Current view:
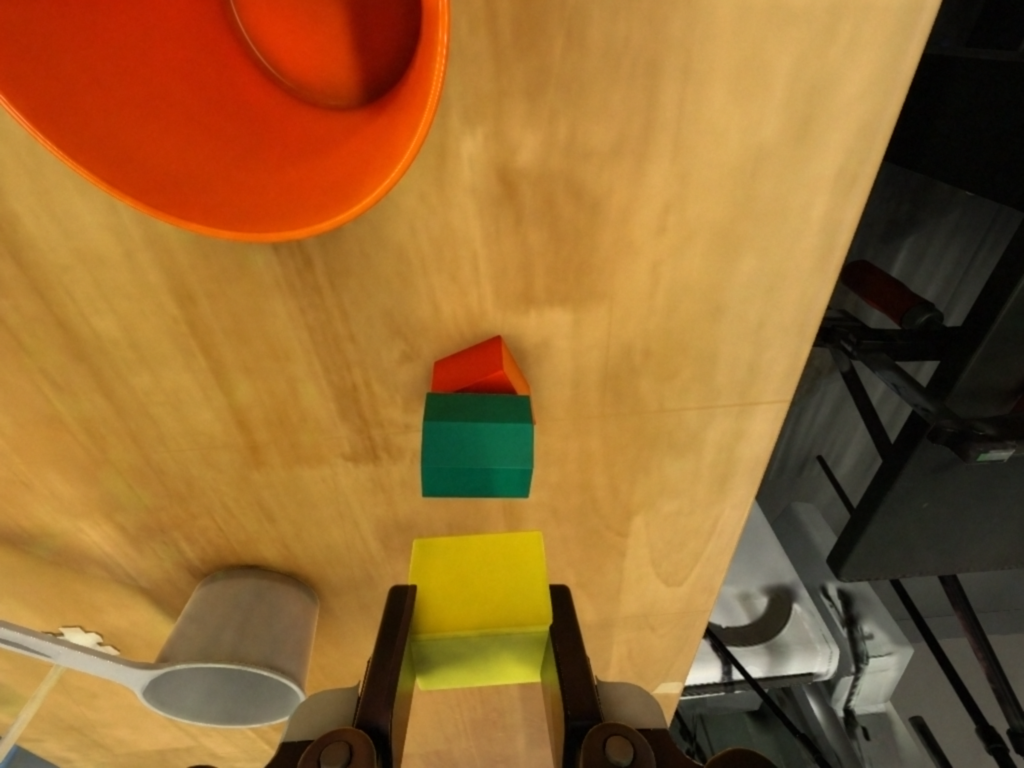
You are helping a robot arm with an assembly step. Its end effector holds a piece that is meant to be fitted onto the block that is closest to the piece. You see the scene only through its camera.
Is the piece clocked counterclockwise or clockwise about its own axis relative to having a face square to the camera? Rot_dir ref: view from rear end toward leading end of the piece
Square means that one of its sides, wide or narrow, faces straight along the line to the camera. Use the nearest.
counterclockwise
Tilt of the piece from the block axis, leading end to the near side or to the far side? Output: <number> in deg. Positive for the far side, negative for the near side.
0
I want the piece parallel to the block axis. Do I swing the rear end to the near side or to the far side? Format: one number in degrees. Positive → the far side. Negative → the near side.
0
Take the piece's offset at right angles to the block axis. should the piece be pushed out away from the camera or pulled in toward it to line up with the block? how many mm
pushed out away from the camera, 4.3 mm
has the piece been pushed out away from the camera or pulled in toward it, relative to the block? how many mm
pulled in toward the camera, 4.3 mm
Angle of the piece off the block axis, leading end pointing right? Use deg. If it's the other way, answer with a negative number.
0
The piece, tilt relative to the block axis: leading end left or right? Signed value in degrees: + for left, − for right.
0
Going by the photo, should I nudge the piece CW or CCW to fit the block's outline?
Nudge it 8° CW.
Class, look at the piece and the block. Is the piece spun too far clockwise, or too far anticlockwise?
anticlockwise
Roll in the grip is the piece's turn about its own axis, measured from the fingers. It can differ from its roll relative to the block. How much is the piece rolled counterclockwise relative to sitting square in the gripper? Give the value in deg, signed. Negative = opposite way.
6
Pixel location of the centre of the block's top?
x=476, y=483
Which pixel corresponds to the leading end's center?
x=482, y=561
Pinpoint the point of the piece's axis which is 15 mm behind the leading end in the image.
x=482, y=612
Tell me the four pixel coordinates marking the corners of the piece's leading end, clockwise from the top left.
x=413, y=533, x=541, y=524, x=541, y=584, x=430, y=593
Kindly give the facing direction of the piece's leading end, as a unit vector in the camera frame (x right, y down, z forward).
[-0.05, -0.61, 0.79]
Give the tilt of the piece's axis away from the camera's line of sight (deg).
57
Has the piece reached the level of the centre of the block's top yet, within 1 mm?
no
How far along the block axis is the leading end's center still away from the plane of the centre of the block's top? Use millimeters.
32.8 mm
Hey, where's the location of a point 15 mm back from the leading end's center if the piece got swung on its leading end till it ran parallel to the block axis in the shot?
x=482, y=612
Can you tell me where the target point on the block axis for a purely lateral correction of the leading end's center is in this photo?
x=476, y=569
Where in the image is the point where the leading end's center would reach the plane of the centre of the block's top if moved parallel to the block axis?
x=481, y=474
